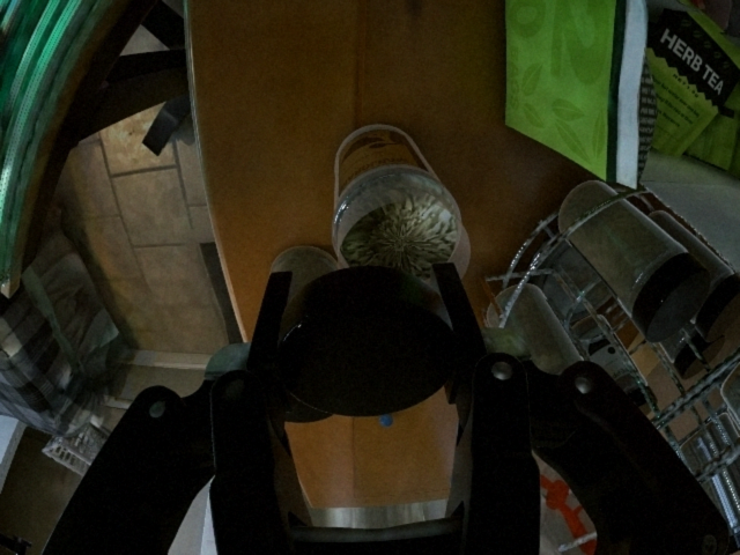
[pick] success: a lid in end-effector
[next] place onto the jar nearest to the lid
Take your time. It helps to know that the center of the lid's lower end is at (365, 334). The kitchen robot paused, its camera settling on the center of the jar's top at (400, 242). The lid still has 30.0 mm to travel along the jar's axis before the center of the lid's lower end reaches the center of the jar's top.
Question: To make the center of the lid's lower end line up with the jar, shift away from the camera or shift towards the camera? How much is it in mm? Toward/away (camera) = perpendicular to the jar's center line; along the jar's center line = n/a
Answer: Towards, 7 mm

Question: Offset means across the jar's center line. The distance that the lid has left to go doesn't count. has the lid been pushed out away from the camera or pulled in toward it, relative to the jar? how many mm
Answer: pushed out away from the camera, 7 mm

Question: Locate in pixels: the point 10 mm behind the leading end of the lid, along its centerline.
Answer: (367, 363)

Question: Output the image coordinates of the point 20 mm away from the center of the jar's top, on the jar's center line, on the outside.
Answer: (411, 281)

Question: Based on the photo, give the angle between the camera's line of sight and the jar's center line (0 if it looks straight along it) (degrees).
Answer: 33°

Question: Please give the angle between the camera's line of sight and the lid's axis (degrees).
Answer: 46°

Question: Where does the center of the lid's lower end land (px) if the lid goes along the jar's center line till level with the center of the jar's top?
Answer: (359, 267)

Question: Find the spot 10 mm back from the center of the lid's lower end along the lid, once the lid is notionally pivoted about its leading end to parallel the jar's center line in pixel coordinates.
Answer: (367, 364)

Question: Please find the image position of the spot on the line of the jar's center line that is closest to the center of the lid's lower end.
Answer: (417, 306)

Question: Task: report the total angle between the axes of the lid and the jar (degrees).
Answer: 1°
